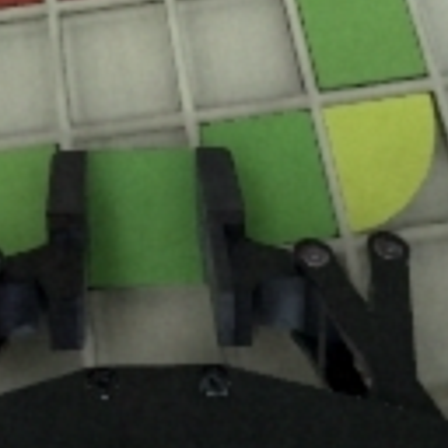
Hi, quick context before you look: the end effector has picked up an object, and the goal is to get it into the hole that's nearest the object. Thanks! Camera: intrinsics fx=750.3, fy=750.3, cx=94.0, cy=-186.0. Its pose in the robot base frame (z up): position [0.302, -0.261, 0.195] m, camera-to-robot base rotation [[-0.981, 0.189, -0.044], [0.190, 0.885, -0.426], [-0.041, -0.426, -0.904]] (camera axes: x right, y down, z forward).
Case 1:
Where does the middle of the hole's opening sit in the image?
(137, 197)
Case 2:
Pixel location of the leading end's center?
(142, 213)
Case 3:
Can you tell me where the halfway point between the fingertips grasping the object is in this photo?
(142, 191)
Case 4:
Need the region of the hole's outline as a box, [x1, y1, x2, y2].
[71, 125, 208, 275]
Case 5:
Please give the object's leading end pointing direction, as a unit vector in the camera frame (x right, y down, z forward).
[0.03, 0.38, 0.92]
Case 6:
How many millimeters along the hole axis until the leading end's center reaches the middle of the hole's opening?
Hard to tell from nearly end-on: roughly 0 to 19 mm. A side view would help.
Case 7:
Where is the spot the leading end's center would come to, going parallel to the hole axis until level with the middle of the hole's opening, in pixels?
(141, 212)
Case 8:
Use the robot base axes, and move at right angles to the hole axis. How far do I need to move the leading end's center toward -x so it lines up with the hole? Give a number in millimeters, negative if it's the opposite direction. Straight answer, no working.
0
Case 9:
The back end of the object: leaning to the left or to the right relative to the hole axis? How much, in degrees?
Unclear from this view: probably between 14° left and 35° right. A closer look or another angle would help.
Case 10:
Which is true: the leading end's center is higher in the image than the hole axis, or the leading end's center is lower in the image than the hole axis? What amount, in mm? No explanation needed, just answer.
lower, 3 mm
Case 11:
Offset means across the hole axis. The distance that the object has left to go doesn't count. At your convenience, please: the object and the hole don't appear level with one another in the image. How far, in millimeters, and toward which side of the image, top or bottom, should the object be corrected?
Toward the top, 3 mm
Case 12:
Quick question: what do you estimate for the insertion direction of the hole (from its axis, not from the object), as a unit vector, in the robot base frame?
[0.00, 0.00, -1.00]
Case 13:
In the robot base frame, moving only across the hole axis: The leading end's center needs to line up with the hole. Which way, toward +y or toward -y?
-y
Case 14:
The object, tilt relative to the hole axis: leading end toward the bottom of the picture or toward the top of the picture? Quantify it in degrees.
Can't tell exactly from this view: somewhere between 25° up and 19° down. I'd look again from closer, or from another side.
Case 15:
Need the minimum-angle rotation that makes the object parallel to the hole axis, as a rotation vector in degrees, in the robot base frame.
[3, 0, 0]
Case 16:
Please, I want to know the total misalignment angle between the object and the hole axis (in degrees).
3°
